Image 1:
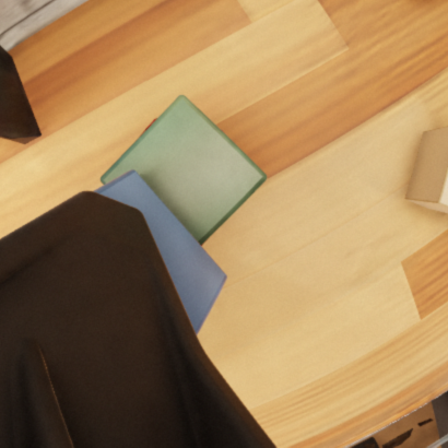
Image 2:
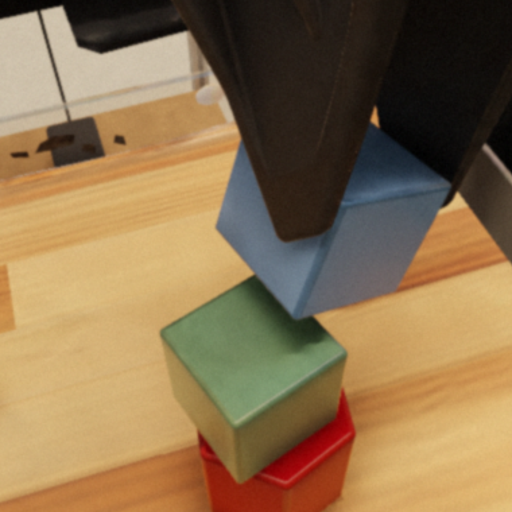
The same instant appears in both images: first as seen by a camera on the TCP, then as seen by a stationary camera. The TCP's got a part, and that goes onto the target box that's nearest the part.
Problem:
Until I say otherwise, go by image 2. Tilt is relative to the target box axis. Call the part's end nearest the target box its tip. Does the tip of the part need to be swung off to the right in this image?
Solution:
Yes.
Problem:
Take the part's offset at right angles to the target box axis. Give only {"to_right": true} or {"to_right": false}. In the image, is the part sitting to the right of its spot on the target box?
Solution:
{"to_right": true}
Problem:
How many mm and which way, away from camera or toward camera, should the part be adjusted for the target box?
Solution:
16 mm toward the camera.
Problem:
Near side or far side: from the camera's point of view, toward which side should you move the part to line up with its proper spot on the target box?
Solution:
Near side
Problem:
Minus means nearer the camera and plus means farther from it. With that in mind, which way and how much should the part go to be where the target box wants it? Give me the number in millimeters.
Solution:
-16 mm
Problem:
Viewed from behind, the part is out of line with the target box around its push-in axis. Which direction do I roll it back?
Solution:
Counterclockwise
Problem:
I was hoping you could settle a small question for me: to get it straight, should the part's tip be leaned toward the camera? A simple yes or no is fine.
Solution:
No
